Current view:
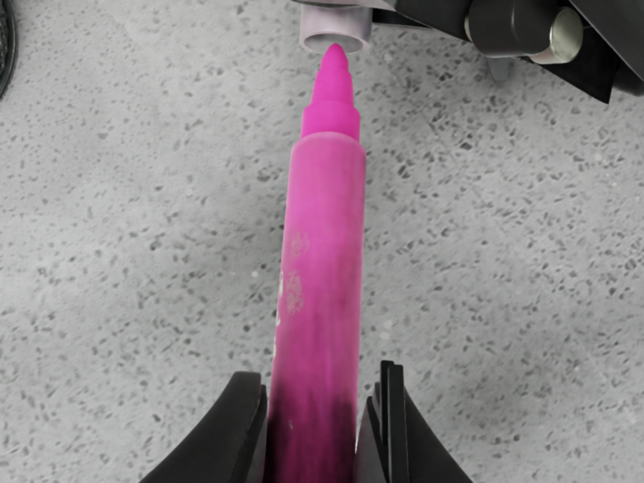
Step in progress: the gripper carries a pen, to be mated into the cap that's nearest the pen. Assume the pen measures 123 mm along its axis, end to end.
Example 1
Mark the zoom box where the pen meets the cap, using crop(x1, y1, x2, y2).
crop(220, 0, 410, 190)
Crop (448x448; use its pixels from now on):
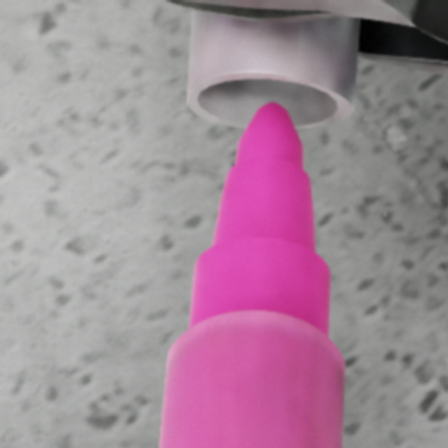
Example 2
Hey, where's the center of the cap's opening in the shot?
(267, 103)
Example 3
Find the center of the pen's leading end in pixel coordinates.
(272, 105)
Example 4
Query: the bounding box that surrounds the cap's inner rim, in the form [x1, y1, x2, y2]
[197, 78, 337, 127]
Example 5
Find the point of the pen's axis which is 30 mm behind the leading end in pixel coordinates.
(254, 409)
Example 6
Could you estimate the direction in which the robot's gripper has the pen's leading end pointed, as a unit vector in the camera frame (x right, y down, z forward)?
[0.06, -0.93, 0.37]
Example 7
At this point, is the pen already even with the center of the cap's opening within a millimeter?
Yes
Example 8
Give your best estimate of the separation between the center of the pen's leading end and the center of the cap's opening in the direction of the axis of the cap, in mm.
0.5 mm
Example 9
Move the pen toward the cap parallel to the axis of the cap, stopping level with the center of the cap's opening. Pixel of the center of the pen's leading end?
(273, 100)
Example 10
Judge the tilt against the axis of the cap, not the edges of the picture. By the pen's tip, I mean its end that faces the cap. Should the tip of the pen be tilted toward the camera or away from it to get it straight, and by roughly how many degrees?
Toward the camera, 17°
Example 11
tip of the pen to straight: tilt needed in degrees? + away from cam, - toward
-17°
